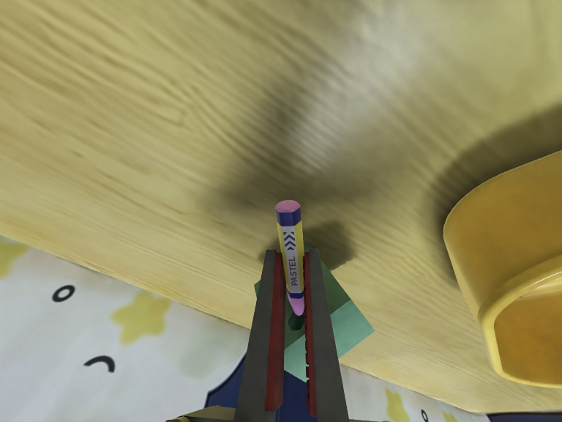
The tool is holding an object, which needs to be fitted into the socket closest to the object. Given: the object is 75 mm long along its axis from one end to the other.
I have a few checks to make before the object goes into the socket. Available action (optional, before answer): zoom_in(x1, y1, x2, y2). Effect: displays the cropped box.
zoom_in(230, 240, 330, 340)
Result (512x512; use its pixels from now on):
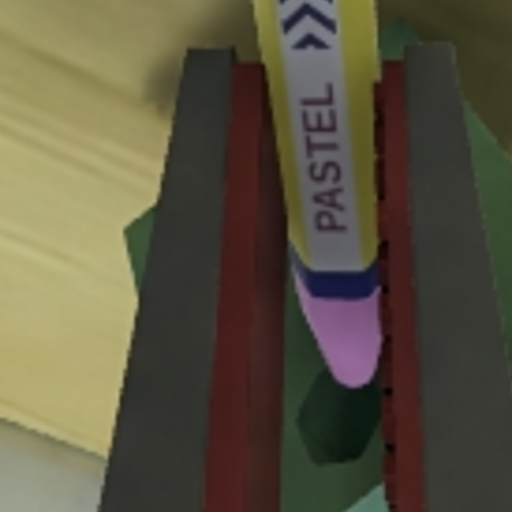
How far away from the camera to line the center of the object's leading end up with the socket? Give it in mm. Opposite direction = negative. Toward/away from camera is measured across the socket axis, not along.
0.8
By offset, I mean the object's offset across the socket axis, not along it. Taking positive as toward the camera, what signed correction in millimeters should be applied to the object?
-0.8 mm
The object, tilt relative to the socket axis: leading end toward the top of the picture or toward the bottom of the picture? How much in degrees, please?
23 deg down
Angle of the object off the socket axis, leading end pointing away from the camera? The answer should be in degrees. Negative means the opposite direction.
14
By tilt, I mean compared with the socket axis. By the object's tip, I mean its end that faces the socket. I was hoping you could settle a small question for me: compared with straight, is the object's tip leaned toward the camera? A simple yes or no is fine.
No
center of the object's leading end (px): (353, 369)
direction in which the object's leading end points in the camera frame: [0.11, 0.88, 0.47]
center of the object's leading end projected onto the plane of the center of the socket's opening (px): (366, 381)
